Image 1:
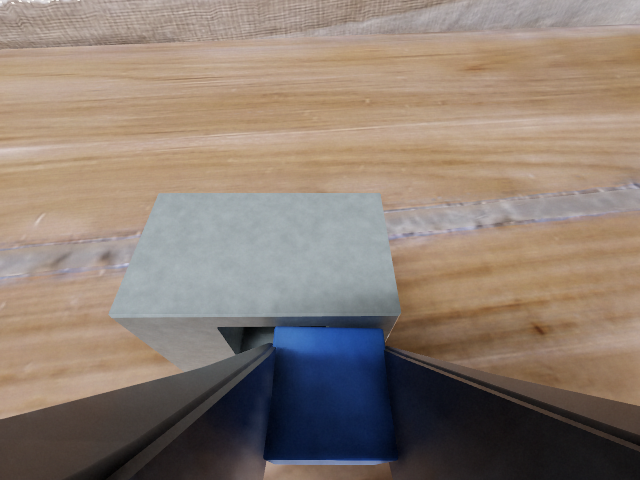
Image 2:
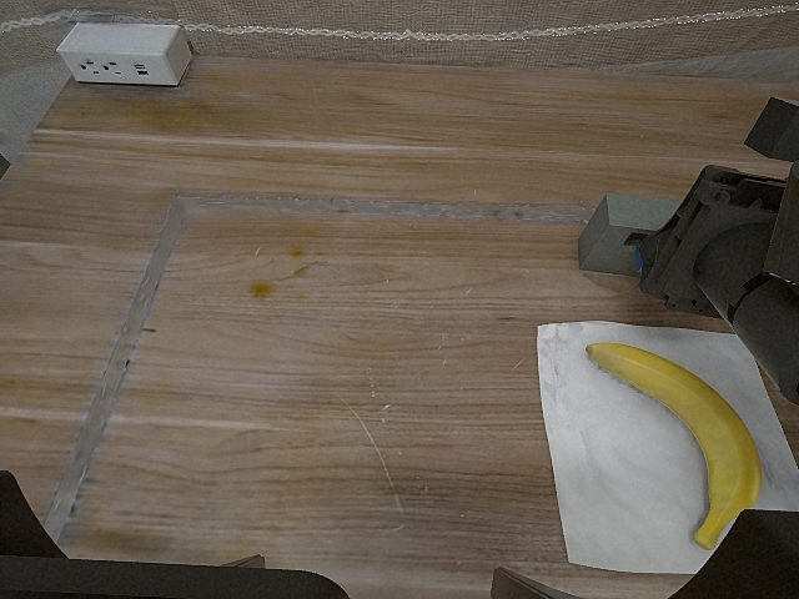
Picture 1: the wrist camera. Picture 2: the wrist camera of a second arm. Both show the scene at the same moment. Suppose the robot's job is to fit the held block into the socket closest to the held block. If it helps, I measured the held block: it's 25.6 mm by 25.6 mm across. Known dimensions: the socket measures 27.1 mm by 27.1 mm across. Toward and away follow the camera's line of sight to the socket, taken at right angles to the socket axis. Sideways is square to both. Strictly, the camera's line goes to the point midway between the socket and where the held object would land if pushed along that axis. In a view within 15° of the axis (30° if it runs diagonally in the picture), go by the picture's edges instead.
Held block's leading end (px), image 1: (326, 344)
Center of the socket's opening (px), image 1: (278, 344)
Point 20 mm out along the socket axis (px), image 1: (272, 429)
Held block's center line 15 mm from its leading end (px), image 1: (326, 407)
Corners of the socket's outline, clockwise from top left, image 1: (216, 326), (329, 326), (326, 358), (238, 359)
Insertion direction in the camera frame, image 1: [-0.01, -0.80, 0.60]
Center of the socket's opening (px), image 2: (639, 243)
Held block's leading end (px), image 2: (655, 244)
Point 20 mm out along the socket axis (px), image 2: (642, 260)
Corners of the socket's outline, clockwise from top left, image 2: (631, 232), (662, 235), (647, 253), (618, 249)
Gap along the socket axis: 0.9 mm
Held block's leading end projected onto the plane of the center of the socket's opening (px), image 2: (655, 243)
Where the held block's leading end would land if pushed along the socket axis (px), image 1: (326, 341)
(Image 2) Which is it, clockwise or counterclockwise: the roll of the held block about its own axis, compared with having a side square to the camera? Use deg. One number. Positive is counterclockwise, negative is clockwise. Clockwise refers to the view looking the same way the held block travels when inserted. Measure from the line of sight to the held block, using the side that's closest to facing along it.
-33.8
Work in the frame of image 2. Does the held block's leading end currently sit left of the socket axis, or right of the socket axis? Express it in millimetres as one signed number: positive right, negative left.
12.4
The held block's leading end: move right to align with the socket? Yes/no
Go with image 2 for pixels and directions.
No
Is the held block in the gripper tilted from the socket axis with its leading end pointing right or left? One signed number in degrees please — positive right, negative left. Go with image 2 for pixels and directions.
0.3
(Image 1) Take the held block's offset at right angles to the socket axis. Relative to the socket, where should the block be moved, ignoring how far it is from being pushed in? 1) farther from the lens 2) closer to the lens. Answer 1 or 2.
1
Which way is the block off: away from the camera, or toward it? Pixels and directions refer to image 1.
toward
